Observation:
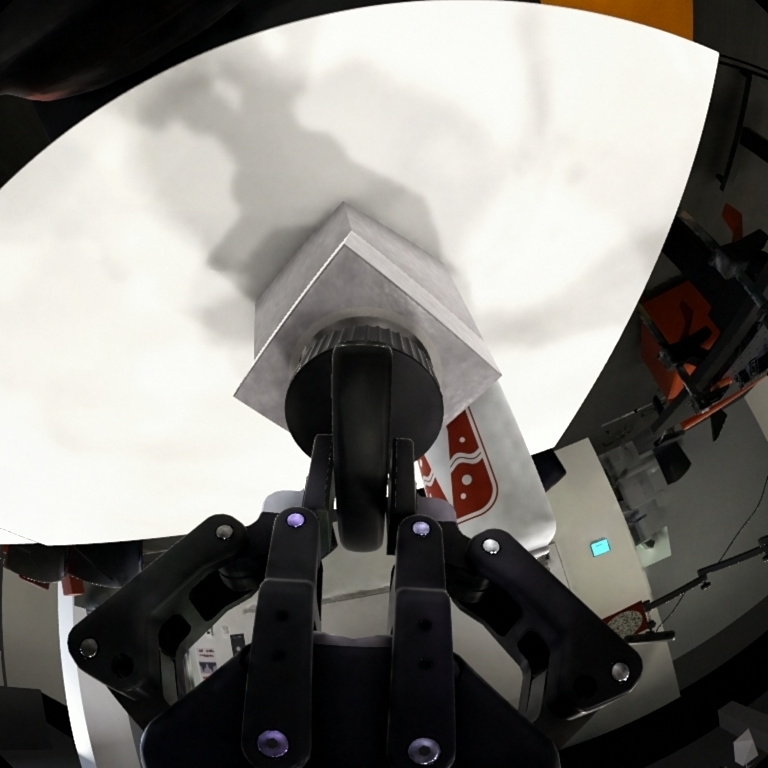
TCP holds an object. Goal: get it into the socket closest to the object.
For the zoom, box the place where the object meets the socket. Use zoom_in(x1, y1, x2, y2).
zoom_in(170, 150, 550, 530)
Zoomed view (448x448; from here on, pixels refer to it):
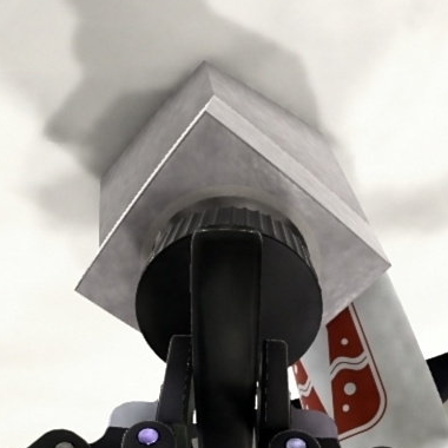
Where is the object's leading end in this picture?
(229, 285)
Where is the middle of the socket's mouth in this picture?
(230, 271)
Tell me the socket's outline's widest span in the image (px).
160
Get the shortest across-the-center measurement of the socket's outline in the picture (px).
137
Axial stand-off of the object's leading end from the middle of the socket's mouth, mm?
19 mm
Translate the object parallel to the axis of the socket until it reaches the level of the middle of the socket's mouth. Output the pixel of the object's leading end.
(231, 261)
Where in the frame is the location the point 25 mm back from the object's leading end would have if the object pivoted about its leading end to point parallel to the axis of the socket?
(226, 323)
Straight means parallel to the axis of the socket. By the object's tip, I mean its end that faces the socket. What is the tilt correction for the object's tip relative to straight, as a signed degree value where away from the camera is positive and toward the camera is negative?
-2.9°
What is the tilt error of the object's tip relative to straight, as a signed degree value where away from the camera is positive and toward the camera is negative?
+2.9°
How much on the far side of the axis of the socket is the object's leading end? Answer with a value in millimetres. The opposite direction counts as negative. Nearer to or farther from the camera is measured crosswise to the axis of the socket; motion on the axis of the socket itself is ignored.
-5
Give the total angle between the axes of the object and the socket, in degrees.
3.0
